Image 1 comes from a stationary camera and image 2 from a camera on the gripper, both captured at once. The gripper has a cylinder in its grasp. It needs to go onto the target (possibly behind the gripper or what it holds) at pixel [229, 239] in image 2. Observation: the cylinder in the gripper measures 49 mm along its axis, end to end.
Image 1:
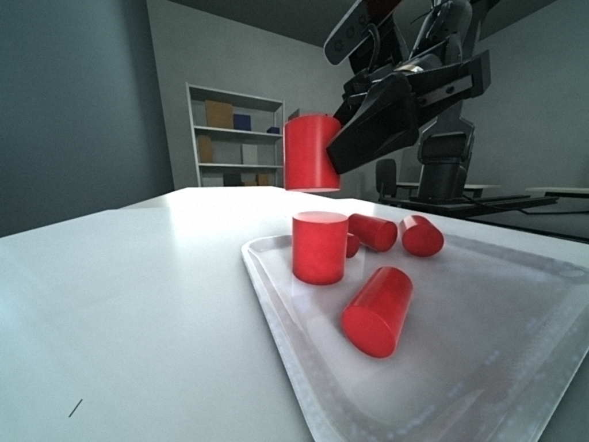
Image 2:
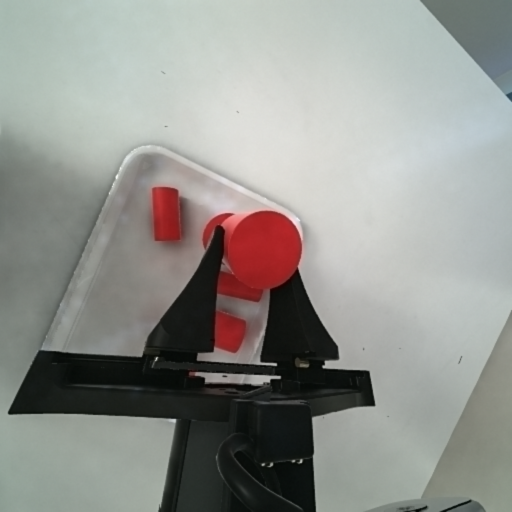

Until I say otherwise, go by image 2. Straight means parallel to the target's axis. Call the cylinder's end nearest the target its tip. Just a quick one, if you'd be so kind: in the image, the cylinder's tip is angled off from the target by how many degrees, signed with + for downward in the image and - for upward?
-5°
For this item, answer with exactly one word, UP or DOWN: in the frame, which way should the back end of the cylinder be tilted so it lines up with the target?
UP
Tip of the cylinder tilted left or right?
Left
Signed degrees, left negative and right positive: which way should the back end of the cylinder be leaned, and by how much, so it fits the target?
-6°
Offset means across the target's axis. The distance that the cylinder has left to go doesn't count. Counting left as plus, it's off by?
-10.0 mm
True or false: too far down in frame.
True
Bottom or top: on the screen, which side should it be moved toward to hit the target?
top
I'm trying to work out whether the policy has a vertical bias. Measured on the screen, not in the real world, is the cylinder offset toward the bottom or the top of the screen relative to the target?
Bottom
